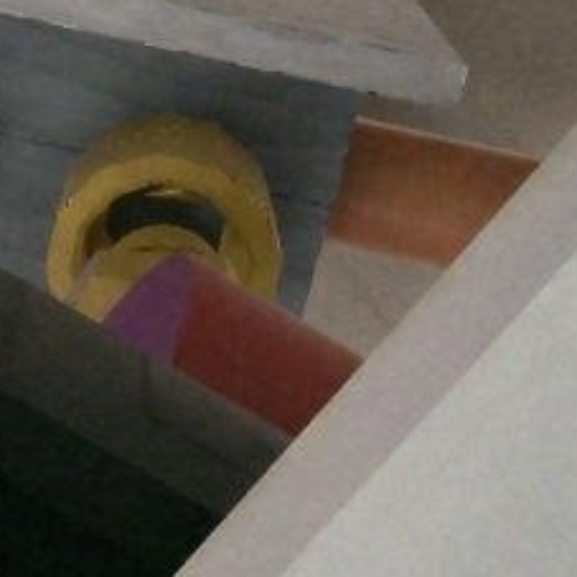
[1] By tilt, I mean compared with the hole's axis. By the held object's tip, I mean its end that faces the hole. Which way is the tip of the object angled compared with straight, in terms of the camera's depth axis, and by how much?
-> Toward the camera, 4°
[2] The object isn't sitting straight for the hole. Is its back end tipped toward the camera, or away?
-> Away
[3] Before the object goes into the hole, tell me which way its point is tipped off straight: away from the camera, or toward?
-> Toward
